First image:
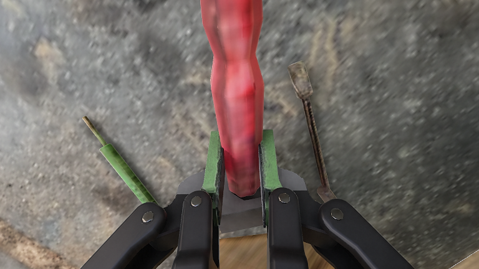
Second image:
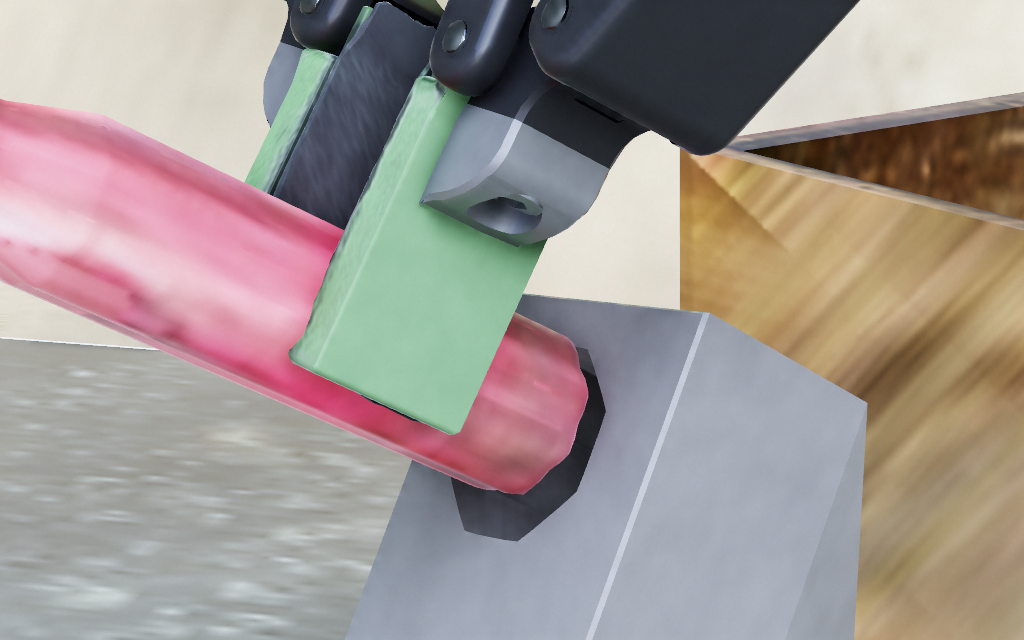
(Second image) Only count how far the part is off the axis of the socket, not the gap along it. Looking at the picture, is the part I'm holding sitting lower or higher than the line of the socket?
higher
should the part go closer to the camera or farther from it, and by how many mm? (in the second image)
farther from the camera, 2.7 mm
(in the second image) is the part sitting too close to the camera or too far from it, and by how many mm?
too close to the camera, 2.7 mm
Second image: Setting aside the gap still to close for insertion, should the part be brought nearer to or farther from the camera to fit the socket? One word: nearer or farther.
farther
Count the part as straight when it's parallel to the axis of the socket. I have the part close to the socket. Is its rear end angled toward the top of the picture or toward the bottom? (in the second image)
Bottom
